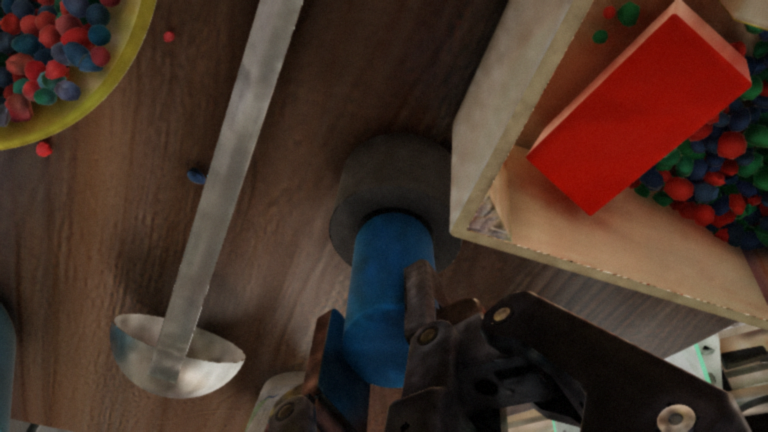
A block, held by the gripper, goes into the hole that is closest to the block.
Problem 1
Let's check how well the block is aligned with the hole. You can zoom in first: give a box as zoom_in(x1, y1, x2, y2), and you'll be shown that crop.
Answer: zoom_in(260, 142, 550, 432)
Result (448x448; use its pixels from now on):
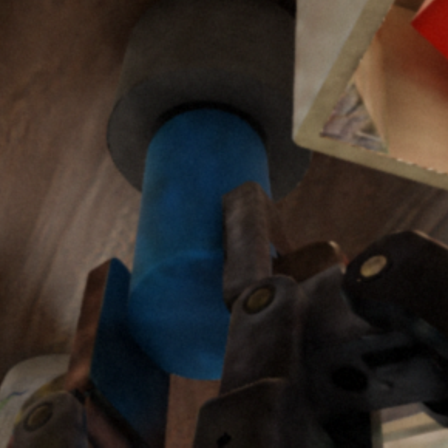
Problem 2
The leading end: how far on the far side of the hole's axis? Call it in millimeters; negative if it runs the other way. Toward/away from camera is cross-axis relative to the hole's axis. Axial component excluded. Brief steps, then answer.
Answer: Leading end at [206, 161], hole at [208, 147]
Gap along the axis ≈ 4.7 mm
Pushed straight in, it lands at [208, 148]
Its miss has a component of 0.9 px farther from the camera
Scale that way ≈ 2.99 px/mm
Offset = 0.9 / 2.99 = 0.3 mm
=> 0.3
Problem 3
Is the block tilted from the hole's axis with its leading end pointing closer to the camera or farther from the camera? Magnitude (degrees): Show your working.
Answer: If it were straight, the block would be seen about 44° from end-on
It's seen about 29° from end-on
Its tail end leans 44 - 29 = 15° closer to the camera, so its leading end points farther from the camera
=> farther, 15°
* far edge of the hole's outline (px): [202, 190]
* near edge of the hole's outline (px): [214, 101]
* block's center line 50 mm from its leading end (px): [205, 289]
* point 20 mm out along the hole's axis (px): [200, 207]
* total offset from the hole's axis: 0.3 mm
